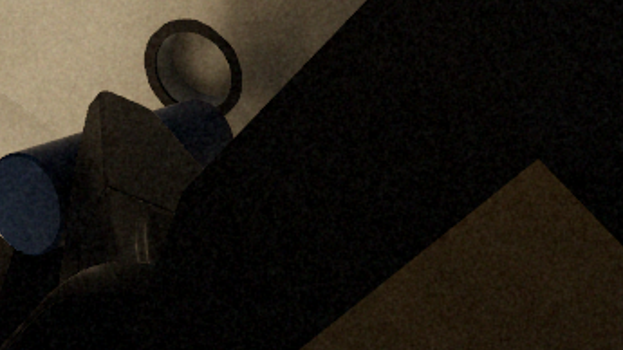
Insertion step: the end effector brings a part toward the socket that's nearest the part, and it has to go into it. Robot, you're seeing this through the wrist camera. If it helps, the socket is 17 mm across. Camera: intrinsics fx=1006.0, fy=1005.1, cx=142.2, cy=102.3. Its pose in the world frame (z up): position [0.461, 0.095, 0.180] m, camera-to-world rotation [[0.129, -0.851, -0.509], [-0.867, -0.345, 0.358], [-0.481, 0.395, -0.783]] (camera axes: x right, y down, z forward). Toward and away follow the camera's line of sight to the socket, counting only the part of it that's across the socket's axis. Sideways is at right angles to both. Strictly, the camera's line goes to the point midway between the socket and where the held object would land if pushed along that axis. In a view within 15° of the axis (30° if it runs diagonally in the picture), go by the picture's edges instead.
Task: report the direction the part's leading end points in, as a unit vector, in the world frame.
[-0.18, -0.17, -0.97]
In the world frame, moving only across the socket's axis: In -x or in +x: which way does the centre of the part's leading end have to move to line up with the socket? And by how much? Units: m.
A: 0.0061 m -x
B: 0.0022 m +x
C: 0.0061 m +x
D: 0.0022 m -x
C
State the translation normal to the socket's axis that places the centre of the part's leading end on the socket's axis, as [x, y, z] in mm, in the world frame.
[6.1, 8.9, 0.0]
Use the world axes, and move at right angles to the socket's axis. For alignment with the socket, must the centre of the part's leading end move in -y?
No
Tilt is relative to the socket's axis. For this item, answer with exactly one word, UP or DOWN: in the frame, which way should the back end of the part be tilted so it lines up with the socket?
DOWN
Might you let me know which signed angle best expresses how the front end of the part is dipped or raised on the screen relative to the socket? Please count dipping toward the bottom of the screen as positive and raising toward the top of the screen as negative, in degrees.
+13.9°
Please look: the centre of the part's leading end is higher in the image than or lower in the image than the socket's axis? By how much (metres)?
0.0108 m lower
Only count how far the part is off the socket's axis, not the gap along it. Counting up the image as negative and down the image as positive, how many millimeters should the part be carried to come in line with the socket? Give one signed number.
-10.8 mm
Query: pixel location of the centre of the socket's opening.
(192, 72)
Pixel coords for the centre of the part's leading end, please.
(199, 140)
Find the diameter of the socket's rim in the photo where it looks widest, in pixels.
86
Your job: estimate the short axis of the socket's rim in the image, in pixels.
69
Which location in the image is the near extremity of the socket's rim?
(218, 47)
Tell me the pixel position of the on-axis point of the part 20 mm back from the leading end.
(136, 163)
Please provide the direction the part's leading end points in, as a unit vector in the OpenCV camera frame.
[0.59, -0.17, 0.79]
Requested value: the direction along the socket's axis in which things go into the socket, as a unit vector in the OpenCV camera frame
[0.48, -0.40, 0.78]
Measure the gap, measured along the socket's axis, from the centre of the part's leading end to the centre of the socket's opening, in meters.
0.0127
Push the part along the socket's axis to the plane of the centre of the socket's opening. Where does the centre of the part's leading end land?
(226, 113)
